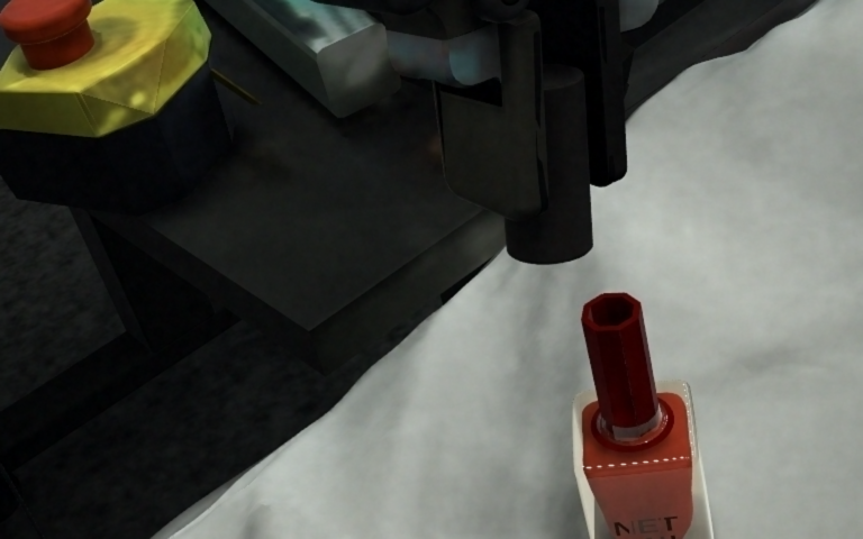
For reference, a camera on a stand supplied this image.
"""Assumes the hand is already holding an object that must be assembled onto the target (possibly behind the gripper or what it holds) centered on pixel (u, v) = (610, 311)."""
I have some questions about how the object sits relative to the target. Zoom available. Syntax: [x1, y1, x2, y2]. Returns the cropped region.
[460, 180, 710, 430]
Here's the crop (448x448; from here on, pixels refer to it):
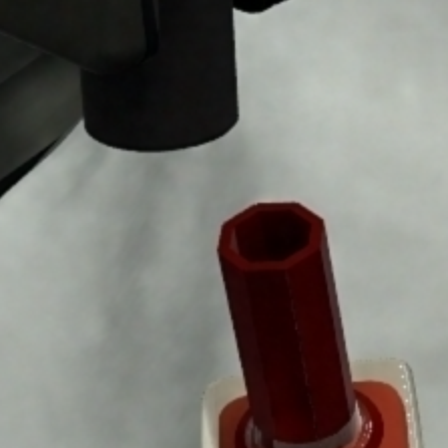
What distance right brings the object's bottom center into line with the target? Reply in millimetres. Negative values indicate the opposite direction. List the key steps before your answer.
Bottom at (161, 121), target at (270, 235)
Gap along the axis ≈ 22.3 mm
Pushed straight on, it lands at (194, 275)
Its miss has a component of 82.2 px left
Scale that way ≈ 8.77 px/mm
Offset = 82.2 / 8.77 = 9.4 mm
=> 9.4
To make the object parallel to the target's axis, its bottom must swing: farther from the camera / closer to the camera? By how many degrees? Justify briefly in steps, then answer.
If it were straight, the object would be seen about 54° from end-on
It's seen about 67° from end-on
Its top leans 67 - 54 = 13° farther from the camera, so its bottom points closer to the camera
=> Farther, 13 deg
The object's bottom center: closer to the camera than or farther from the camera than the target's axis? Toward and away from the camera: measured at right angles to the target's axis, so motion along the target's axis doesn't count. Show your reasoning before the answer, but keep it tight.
Bottom at (161, 121), target at (270, 235)
Gap along the axis ≈ 22.3 mm
Pushed straight on, it lands at (194, 275)
Its miss has a component of 24.2 px closer to the camera
Scale that way ≈ 5.6 px/mm
Offset = 24.2 / 5.6 = 4.3 mm
=> Closer
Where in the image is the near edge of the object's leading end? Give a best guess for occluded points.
(168, 152)
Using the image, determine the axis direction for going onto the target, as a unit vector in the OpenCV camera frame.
[0.22, 0.78, 0.59]
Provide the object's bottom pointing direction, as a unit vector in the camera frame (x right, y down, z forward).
[0.10, 0.91, 0.40]
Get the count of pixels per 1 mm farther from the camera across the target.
5.5
